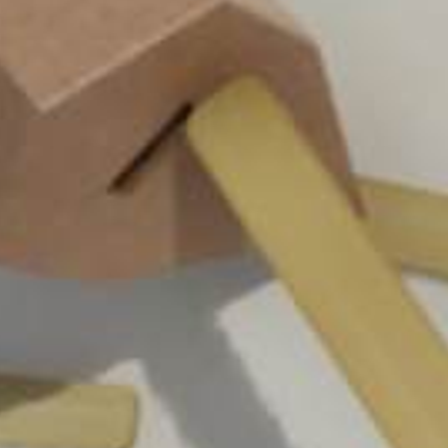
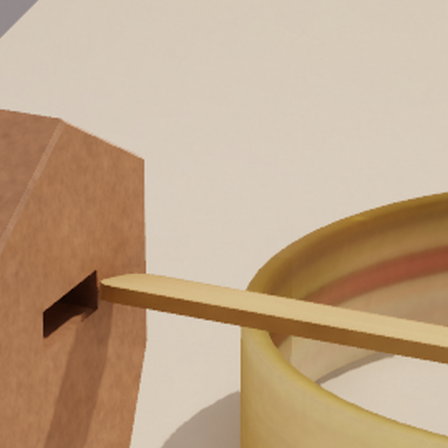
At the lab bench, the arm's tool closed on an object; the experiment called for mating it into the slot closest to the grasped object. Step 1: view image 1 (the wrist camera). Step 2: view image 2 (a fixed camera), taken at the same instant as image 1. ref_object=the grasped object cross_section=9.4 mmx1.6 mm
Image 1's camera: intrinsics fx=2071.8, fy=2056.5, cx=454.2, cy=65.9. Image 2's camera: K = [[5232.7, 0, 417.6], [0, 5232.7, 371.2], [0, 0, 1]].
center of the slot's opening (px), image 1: x=156, y=151
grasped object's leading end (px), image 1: x=218, y=97
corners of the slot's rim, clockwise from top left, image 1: x=185, y=103, x=207, y=111, x=127, y=198, x=103, y=191
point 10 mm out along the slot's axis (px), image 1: x=214, y=220
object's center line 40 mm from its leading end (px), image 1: x=433, y=416
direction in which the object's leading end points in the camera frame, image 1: [-0.54, -0.72, 0.44]
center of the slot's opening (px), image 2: x=70, y=310
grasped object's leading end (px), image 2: x=114, y=284
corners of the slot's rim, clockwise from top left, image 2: x=42, y=312, x=96, y=269, x=97, y=309, x=43, y=353
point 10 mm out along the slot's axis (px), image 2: x=161, y=326
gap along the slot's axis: 1 mm
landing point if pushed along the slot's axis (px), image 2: x=107, y=283
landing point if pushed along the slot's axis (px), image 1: x=213, y=91
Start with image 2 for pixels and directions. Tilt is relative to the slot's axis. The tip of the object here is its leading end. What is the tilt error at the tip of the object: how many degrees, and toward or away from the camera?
6.4° away from the camera
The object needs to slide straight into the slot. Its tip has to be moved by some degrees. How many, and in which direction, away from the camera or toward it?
6.4 degrees, toward the camera.
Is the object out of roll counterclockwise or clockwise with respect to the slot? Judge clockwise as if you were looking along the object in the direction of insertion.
clockwise
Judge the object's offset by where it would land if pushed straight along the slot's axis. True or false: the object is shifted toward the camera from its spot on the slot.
False
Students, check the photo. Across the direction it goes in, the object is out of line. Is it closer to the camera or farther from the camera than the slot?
Farther
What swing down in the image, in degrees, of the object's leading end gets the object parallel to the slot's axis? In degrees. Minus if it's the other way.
0.5
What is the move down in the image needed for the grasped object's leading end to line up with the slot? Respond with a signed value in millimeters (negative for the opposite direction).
3
